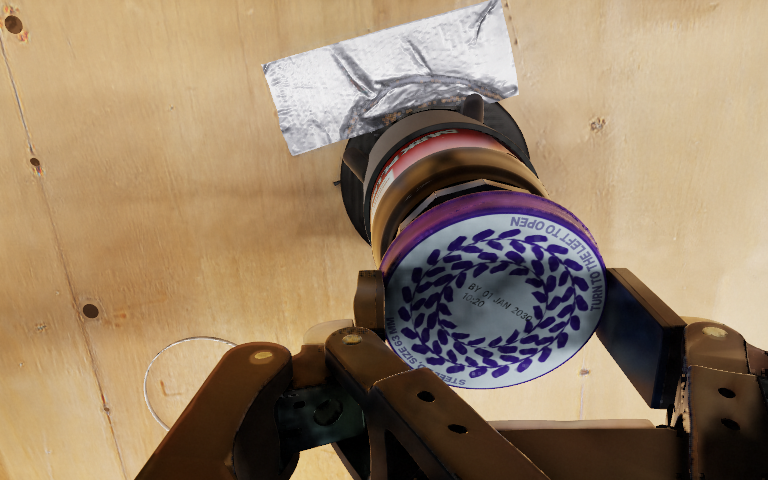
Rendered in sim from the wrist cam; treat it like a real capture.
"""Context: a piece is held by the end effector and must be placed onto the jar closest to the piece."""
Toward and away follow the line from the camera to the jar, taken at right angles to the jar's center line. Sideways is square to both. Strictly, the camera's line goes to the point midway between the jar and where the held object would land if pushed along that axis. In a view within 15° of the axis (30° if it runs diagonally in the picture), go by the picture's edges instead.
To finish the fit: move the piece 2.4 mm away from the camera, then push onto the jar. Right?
No. Swing the piece's rear end 5 degrees right and 12 degrees towards the camera, pivoting on its leading end. Then make that move, and push it straight on.
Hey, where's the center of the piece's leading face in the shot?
(487, 289)
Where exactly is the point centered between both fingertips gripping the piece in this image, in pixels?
(485, 291)
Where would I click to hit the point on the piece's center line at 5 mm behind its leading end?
(490, 300)
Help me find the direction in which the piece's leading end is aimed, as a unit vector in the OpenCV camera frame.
[-0.02, -0.53, 0.85]
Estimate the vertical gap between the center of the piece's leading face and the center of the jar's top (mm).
16.4 mm
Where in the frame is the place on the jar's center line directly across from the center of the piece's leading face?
(490, 296)
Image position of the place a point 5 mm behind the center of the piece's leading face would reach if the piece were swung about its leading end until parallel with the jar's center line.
(490, 297)
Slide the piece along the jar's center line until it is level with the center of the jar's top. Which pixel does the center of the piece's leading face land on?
(477, 269)
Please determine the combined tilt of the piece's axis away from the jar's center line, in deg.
13 degrees
